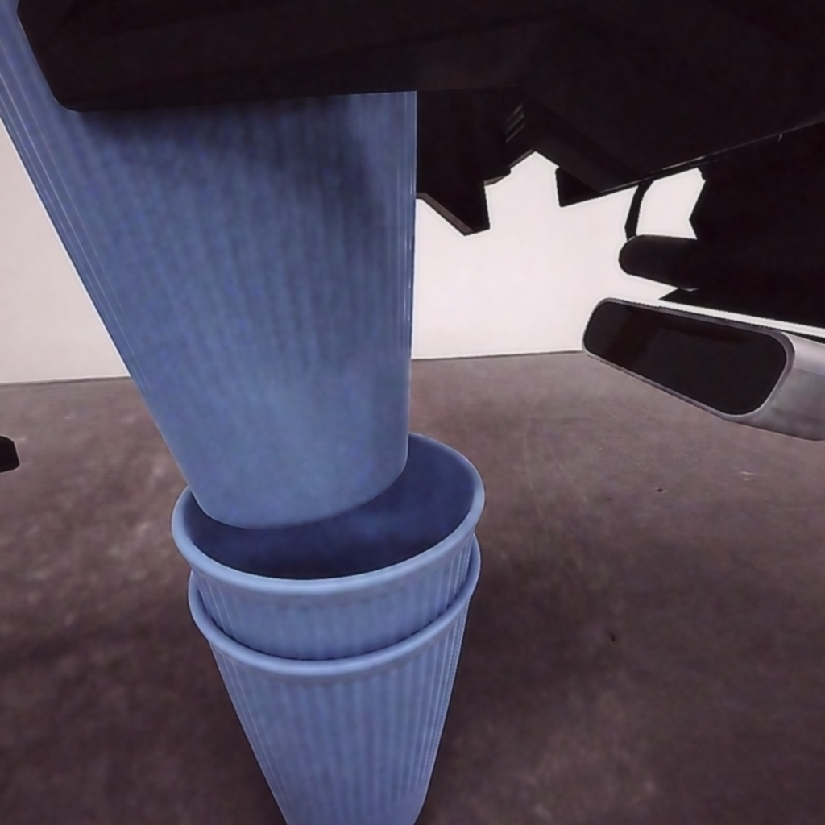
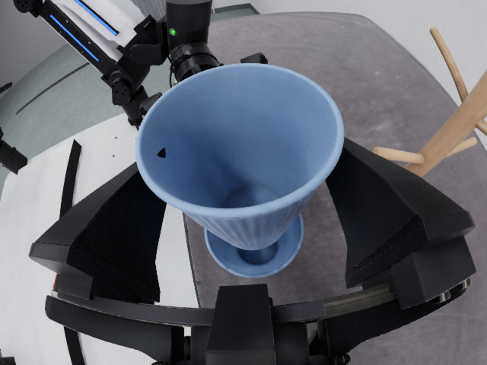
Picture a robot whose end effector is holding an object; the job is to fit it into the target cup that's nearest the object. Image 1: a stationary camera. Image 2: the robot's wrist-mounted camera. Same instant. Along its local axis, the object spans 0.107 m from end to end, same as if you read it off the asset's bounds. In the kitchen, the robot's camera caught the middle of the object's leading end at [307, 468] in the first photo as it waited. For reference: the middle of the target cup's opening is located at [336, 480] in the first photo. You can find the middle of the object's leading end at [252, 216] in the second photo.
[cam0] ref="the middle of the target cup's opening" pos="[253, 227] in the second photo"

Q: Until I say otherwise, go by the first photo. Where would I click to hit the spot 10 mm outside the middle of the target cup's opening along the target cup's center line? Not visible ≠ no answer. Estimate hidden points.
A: [334, 448]
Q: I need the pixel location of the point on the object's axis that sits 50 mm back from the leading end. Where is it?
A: [268, 281]
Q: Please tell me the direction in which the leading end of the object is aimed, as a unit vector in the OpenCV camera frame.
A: [0.10, 0.93, 0.36]
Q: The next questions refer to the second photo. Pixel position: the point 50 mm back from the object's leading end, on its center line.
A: [247, 186]
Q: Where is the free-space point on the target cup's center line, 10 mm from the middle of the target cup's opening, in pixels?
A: [253, 224]
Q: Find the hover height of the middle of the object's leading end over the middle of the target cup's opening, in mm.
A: 4 mm
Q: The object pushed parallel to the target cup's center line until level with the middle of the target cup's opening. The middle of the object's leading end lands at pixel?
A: [252, 218]
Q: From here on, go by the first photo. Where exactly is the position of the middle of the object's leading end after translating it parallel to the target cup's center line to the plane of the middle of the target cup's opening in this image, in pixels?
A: [309, 482]
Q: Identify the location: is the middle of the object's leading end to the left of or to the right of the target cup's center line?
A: Left
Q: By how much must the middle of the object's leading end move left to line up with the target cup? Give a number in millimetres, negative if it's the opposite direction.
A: -8
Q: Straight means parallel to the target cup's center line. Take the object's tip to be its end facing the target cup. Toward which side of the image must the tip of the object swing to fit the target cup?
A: Left
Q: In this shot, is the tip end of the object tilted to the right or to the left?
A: It's tilted to the right.
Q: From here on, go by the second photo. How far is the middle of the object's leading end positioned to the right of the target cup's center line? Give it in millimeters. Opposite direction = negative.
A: -1
